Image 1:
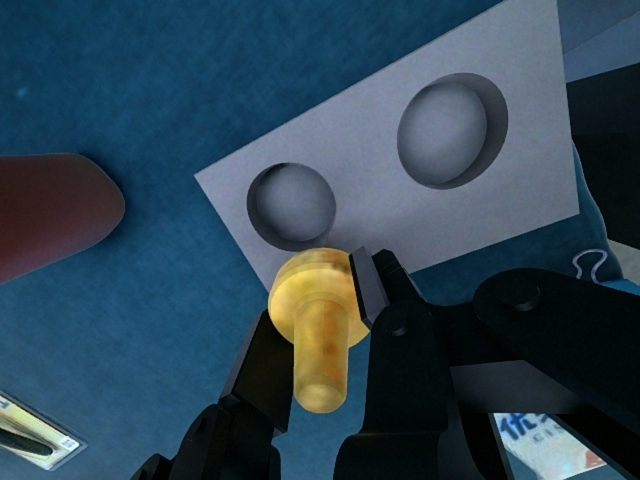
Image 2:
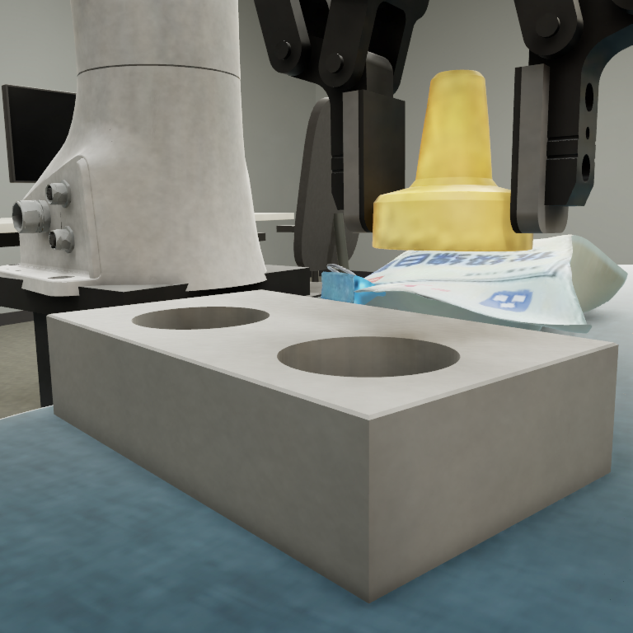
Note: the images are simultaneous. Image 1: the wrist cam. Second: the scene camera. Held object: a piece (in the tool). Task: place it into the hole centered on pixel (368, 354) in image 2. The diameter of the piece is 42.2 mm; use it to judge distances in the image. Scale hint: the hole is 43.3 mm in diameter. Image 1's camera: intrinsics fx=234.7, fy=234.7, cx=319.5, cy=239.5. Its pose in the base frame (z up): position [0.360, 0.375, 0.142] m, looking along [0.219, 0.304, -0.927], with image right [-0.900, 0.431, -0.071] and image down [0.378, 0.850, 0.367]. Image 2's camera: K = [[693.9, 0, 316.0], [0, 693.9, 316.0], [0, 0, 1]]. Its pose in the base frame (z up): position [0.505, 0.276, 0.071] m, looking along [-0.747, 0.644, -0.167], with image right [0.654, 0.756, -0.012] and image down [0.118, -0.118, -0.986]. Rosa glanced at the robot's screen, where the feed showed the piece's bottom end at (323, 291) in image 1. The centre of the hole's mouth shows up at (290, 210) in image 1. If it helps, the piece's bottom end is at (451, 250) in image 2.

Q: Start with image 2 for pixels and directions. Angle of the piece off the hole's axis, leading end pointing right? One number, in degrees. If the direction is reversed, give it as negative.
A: 0

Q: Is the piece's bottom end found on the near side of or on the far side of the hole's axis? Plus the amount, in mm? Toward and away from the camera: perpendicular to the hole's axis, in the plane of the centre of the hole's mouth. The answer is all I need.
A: 27.1 mm to the far side

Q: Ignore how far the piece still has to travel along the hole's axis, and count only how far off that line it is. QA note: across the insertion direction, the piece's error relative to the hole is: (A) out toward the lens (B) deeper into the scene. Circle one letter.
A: B

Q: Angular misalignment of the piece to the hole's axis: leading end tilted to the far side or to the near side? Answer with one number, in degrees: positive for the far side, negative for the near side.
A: -1

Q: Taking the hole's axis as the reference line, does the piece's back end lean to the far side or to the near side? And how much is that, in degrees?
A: 1° to the far side

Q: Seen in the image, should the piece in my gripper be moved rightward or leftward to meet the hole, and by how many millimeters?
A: Leftward, 20.4 mm

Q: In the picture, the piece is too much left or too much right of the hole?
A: Too much right
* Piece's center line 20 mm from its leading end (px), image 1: (321, 324)
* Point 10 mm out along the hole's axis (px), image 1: (286, 215)
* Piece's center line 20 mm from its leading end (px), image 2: (452, 173)
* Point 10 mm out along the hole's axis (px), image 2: (368, 312)
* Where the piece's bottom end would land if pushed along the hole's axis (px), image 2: (449, 333)
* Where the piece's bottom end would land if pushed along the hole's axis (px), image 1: (325, 266)

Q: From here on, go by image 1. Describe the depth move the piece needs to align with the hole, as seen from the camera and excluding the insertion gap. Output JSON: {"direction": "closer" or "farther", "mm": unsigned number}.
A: {"direction": "closer", "mm": 23.1}

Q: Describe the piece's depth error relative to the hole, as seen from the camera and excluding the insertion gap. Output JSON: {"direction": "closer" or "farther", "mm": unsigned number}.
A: {"direction": "farther", "mm": 23.1}
